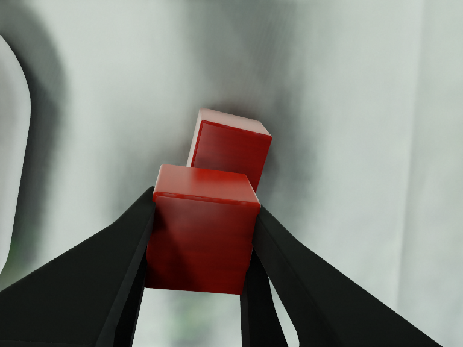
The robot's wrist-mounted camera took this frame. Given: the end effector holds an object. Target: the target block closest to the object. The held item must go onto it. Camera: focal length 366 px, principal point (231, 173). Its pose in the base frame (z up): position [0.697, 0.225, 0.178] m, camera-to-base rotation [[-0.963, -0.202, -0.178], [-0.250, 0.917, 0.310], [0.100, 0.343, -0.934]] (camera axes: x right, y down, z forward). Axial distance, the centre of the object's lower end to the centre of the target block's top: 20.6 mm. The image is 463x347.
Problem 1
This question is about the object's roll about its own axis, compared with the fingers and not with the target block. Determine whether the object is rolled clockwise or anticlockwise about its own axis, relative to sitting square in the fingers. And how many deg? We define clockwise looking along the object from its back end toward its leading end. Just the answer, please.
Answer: Anticlockwise, 1 degree

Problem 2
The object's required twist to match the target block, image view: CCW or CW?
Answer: CW

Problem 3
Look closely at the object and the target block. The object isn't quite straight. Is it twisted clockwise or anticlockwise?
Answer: anticlockwise

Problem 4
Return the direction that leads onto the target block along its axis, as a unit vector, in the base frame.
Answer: [0.00, 0.00, -1.00]

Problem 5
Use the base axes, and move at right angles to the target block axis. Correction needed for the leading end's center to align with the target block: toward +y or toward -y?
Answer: -y

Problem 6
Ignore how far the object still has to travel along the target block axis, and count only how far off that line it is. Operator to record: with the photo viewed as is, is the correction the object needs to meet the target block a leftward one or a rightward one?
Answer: Rightward

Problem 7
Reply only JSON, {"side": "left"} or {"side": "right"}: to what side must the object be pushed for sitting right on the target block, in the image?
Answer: {"side": "right"}

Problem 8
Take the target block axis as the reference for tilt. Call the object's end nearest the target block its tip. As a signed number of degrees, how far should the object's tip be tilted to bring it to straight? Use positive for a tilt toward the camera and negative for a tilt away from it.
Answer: +3°

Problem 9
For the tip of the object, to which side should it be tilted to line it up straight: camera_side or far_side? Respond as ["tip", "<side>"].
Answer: ["tip", "camera_side"]

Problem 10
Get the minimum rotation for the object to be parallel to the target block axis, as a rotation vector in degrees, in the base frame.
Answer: [-3, 0, 0]

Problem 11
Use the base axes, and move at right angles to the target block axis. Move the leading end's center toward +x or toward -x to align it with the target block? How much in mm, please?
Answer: -x, 10 mm

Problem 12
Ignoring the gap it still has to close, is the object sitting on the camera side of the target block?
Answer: No

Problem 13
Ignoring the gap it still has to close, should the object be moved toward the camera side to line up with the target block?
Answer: Yes

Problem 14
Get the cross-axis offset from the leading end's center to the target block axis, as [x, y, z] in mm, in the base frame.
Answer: [-10.4, -13.1, 0.0]
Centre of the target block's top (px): (228, 164)
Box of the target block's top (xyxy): [184, 119, 273, 204]
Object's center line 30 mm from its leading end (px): (201, 246)
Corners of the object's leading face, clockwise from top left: (161, 162), (246, 173), (233, 248), (152, 241)
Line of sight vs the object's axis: 22 degrees
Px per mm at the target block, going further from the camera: 2.2
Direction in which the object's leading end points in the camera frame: [-0.11, -0.29, 0.95]
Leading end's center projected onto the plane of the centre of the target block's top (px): (197, 187)
